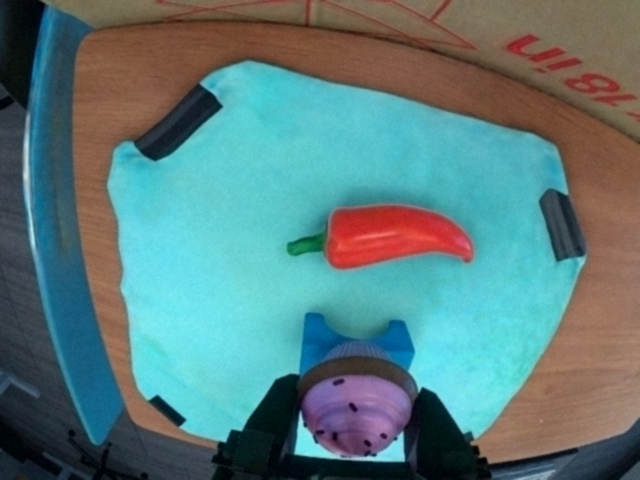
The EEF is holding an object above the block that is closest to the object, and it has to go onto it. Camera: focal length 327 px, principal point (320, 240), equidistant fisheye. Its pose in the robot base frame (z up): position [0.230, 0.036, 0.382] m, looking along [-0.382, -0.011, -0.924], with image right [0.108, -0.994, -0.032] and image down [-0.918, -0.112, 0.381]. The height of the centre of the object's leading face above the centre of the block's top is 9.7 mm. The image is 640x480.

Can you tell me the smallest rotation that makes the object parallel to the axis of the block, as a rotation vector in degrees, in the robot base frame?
[4, 1, 0]

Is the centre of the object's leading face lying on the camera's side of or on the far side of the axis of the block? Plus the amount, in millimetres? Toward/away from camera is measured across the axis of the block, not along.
Camera's side, 14.7 mm

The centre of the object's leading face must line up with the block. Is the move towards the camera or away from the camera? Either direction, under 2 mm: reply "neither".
Away

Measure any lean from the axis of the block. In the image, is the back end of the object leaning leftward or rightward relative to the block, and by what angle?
Leftward, 4.3°

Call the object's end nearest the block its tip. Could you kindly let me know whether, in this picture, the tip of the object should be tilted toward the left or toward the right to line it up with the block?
The tip should be tilted toward the left.

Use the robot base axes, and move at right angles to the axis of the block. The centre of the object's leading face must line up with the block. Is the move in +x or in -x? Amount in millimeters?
-x, 14.5 mm
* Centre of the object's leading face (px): (357, 363)
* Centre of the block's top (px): (356, 370)
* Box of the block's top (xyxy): [300, 344, 416, 391]
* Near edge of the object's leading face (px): (355, 338)
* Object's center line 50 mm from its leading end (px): (354, 453)
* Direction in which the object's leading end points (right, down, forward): [0.11, -0.38, 0.92]
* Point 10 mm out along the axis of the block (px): (357, 384)
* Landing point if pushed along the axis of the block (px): (356, 350)
